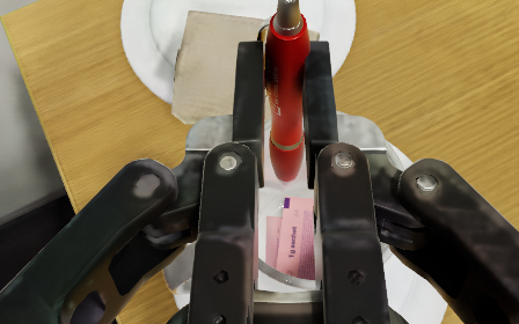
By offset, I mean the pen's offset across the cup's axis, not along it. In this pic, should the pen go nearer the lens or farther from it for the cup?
Farther
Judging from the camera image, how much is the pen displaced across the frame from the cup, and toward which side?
13.9 mm toward the left
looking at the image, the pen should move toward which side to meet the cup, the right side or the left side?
the right side
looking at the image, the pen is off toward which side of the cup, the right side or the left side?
the left side
